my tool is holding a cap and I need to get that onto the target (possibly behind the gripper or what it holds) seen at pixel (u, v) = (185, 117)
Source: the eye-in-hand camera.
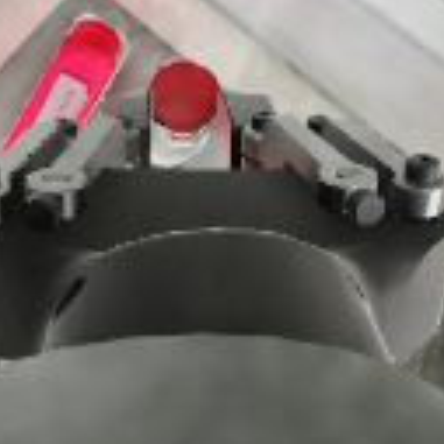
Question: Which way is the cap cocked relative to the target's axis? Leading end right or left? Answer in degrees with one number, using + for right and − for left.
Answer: 6.1
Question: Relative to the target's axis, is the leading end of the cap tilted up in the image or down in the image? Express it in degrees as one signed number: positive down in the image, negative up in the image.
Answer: -3.1
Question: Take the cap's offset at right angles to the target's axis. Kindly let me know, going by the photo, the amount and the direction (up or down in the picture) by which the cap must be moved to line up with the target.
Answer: Down, 5.2 mm
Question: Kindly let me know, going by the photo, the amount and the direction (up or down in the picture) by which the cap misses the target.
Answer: Up, 5.2 mm
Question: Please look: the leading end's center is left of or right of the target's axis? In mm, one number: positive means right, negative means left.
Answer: -1.5
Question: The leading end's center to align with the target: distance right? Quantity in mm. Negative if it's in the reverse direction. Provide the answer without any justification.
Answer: 1.5
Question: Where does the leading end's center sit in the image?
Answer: [182, 100]
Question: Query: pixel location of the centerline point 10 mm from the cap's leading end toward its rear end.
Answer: [183, 96]
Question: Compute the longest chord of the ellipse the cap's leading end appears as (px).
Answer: 72 px
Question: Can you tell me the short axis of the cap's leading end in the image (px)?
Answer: 70 px
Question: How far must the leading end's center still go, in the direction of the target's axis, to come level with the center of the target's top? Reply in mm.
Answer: Unclear when looking along the axis: about 0 to 19 mm. A look from the side would help.
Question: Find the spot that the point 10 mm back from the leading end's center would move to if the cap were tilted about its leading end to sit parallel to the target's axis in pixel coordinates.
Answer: [186, 94]
